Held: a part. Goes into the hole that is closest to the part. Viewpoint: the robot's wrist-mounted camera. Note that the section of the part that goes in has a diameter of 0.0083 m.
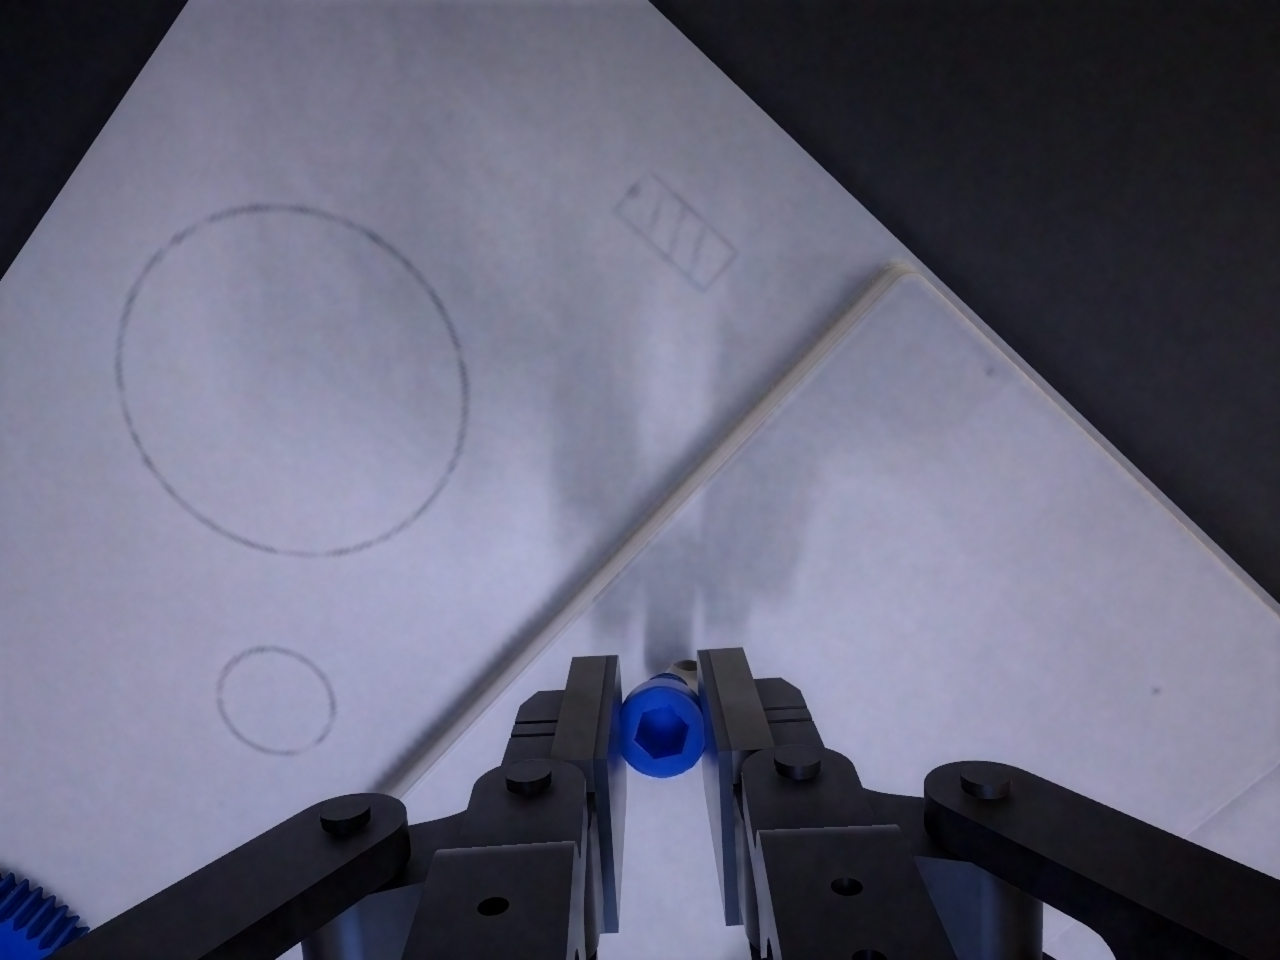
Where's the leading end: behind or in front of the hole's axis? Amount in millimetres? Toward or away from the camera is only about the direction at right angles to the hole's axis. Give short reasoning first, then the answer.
Leading end at (666, 697), hole at (688, 684)
Gap along the axis ≈ 5.6 mm
Pushed straight in, it lands at (667, 681)
Its miss has a component of 1.6 px toward the viewer
Scale that way ≈ 5.24 px/mm
Offset = 1.6 / 5.24 = 0.3 mm
=> 0.3 mm in front
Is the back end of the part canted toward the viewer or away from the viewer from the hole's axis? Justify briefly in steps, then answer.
Leading end at (666, 697)
20 mm back along its center line: (662, 721)
If it were straight, that would be at (661, 762)
The difference has a component of 37.2 px toward the viewer
At about 5.97 px/mm, that's 37.2 / 5.97 = 6.2 mm
Its back end leans asin(6.2 / 20) = 18° that way, so its leading end points away from the viewer
=> toward
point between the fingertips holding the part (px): (661, 734)
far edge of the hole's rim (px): (687, 708)
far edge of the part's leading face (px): (664, 722)
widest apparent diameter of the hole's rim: 52 px
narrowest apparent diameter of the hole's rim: 47 px
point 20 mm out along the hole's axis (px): (686, 745)
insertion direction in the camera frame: [0.06, -0.29, 0.96]
